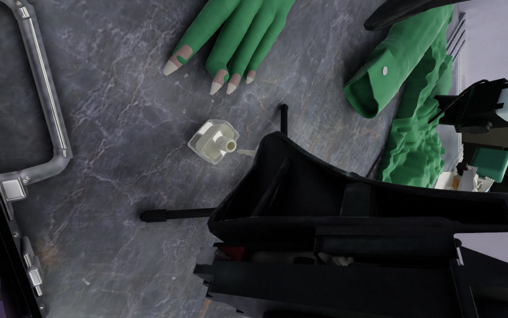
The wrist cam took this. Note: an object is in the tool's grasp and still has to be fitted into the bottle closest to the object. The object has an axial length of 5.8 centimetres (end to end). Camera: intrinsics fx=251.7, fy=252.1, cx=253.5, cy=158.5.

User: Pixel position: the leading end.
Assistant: (238, 151)
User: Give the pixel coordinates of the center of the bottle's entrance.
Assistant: (231, 146)
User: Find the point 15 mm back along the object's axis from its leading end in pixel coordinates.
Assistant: (251, 152)
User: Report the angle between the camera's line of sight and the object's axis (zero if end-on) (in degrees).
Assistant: 39 degrees
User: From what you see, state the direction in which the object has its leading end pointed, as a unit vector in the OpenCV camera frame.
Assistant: [-0.67, -0.10, 0.73]
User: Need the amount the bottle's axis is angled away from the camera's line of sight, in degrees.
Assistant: 37 degrees
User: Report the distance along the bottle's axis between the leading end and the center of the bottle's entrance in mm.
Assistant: 7.4 mm
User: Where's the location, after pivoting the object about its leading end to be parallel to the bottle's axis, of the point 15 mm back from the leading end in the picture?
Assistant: (250, 155)
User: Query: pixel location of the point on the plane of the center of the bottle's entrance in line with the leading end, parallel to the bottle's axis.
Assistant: (232, 149)
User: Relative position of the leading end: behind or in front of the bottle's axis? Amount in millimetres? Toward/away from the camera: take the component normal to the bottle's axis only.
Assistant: behind, 2.8 mm
